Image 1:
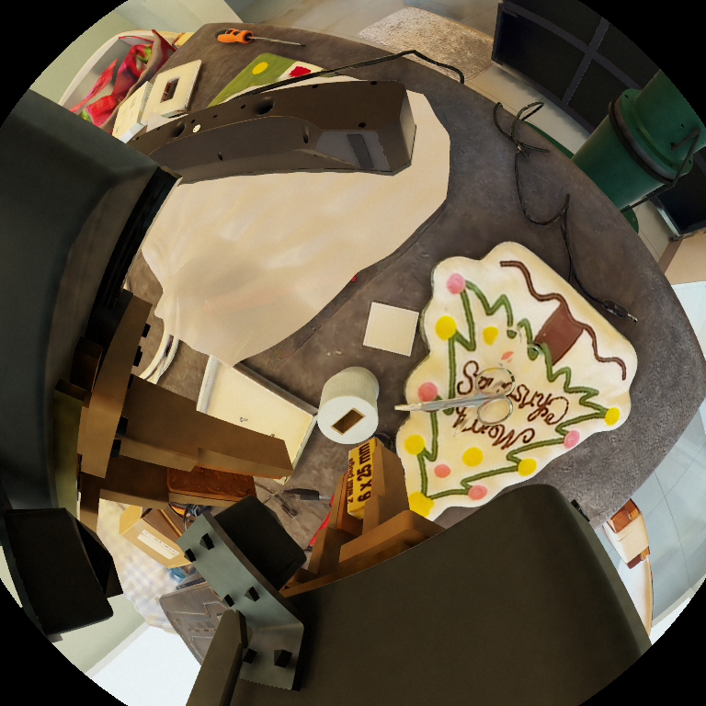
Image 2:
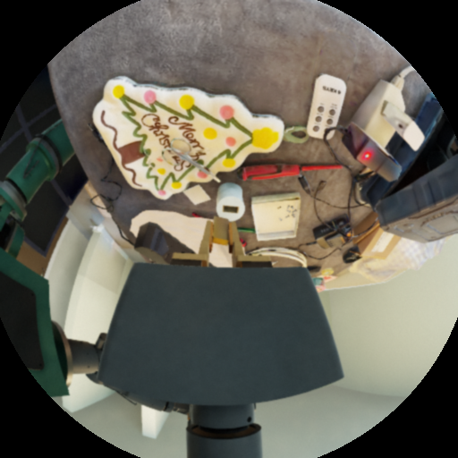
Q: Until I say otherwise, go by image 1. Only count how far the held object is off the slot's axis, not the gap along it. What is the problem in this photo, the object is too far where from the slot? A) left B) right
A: B

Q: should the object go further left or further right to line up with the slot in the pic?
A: further left

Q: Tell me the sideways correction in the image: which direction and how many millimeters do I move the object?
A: Left, 10.8 mm

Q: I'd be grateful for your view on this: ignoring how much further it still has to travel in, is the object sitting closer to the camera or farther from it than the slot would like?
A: closer

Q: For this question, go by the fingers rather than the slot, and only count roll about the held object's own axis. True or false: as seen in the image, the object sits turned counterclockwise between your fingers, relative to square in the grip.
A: False

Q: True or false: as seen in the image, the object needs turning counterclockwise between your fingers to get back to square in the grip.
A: True

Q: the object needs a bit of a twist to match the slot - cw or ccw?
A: ccw

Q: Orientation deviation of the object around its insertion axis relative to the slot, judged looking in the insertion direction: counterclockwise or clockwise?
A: clockwise
